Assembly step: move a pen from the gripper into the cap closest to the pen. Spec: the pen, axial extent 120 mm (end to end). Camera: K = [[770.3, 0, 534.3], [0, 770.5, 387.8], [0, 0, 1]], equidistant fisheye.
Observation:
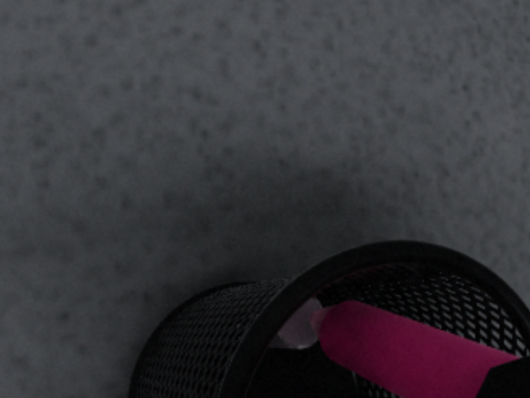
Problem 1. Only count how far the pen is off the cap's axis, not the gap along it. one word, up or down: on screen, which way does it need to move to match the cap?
down
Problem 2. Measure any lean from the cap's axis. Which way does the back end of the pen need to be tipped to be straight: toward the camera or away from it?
The back end needs to be tipped away from the camera.
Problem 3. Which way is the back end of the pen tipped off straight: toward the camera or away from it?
The back end is tipped toward the camera.
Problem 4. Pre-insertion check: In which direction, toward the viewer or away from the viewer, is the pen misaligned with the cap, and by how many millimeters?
Toward the viewer, 2 mm
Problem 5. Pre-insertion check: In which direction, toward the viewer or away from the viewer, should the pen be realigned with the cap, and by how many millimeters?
Away from the viewer, 2 mm
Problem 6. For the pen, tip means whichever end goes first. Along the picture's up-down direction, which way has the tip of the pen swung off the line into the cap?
Upward
